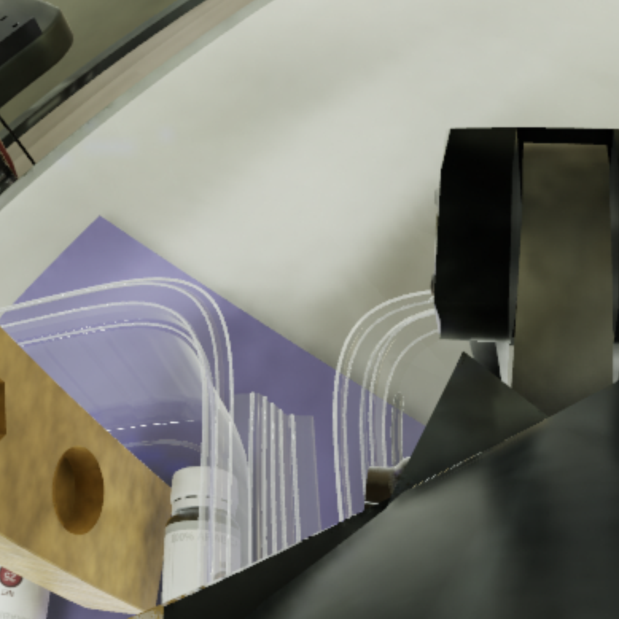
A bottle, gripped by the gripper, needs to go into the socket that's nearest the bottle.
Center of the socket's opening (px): (79, 490)
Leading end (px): (368, 503)
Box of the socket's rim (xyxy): [52, 446, 104, 534]
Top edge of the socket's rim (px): (80, 445)
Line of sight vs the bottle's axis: 85°
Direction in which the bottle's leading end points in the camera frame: [-1.00, -0.04, 0.03]
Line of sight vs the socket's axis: 53°
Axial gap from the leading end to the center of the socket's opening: 82 mm

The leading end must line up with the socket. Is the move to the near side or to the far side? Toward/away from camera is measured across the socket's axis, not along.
Near side

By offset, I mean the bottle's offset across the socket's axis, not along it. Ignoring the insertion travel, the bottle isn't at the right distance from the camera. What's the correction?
Bring it closer to the camera.

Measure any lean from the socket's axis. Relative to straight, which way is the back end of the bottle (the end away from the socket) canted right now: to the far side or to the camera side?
Far side

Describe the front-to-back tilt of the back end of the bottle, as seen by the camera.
Leaning away from the camera

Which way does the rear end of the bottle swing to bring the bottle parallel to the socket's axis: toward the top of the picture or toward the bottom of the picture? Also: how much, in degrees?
4° up
